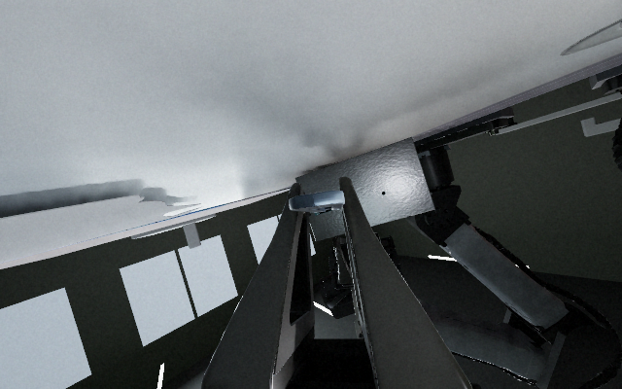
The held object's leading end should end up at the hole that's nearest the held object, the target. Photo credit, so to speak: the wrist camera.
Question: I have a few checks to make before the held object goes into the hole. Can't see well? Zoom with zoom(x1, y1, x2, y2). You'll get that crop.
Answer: zoom(270, 170, 370, 270)
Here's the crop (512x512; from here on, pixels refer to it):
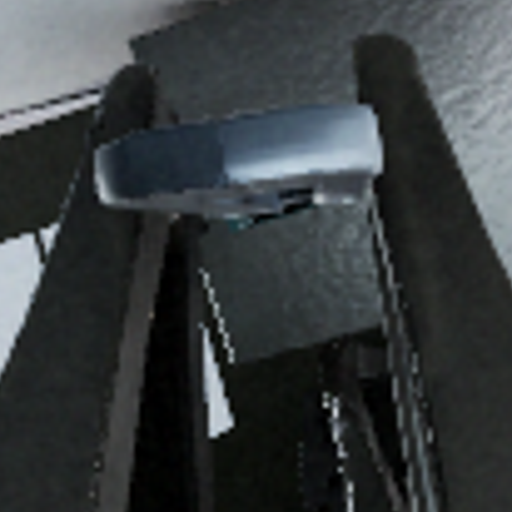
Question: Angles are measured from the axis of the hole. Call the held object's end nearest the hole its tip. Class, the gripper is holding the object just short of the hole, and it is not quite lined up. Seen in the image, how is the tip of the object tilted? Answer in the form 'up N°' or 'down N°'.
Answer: down 10°
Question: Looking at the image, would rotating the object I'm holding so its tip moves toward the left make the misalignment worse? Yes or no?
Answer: Yes
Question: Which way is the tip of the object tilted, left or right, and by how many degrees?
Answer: Left, 3 degrees
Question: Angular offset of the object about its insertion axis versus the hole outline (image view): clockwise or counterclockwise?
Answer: clockwise
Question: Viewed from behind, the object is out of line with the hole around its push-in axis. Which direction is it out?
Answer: Clockwise
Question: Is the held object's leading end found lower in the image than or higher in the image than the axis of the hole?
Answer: Higher
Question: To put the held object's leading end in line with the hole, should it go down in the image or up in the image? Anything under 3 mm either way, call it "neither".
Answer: Down
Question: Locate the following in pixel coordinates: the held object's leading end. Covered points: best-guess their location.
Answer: [308, 198]
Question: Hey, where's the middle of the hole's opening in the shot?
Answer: [285, 206]
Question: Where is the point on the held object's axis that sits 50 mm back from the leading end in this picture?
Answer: [289, 187]
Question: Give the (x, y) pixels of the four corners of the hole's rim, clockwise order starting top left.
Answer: [235, 214], [332, 184], [337, 199], [239, 228]
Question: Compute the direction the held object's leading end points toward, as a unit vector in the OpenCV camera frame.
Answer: [0.15, 0.10, 0.98]
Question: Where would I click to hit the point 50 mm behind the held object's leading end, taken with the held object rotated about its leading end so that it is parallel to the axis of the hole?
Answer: [272, 253]
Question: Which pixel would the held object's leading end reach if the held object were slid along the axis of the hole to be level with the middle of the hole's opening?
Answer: [319, 182]
